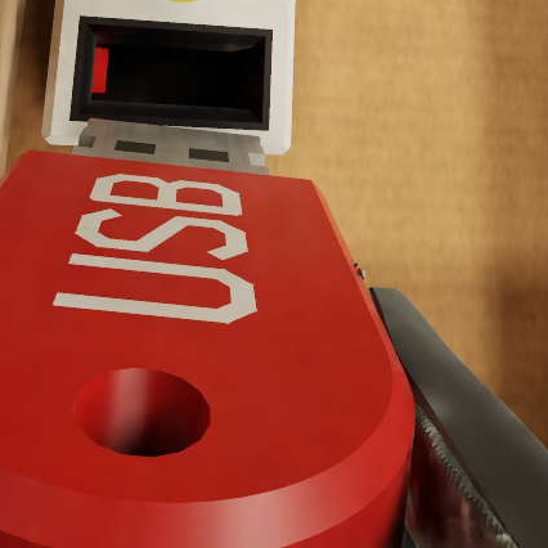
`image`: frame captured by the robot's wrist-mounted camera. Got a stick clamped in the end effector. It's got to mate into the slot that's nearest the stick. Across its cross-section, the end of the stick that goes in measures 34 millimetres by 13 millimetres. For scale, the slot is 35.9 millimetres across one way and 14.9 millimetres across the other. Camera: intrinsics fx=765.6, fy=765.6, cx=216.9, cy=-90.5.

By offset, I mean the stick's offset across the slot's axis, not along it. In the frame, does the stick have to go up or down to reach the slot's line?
It has to go up in the frame.
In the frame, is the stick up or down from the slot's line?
It's down from the line in the frame.
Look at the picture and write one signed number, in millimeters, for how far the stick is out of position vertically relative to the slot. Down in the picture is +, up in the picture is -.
+16.5 mm
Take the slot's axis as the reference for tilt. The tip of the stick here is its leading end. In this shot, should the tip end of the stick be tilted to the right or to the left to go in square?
It should be tilted to the left.
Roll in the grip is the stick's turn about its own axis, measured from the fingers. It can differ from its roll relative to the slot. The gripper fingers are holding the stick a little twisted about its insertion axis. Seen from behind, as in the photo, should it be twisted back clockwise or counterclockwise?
Counterclockwise
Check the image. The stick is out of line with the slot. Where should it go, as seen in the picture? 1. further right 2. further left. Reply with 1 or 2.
1
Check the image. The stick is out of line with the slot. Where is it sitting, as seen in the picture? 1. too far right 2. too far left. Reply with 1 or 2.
2
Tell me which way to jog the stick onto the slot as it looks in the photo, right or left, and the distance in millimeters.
Right, 1.6 millimeters
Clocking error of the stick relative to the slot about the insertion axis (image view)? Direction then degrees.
CW 2.0 deg
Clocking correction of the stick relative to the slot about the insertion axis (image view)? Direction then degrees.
CCW 2.0 deg
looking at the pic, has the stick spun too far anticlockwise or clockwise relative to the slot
clockwise
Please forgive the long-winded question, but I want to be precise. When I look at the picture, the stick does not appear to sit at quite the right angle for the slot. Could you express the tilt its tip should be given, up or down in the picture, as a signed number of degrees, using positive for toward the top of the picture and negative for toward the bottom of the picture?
-12.0°
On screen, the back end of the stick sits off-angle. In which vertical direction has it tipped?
Down
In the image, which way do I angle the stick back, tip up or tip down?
Tip down
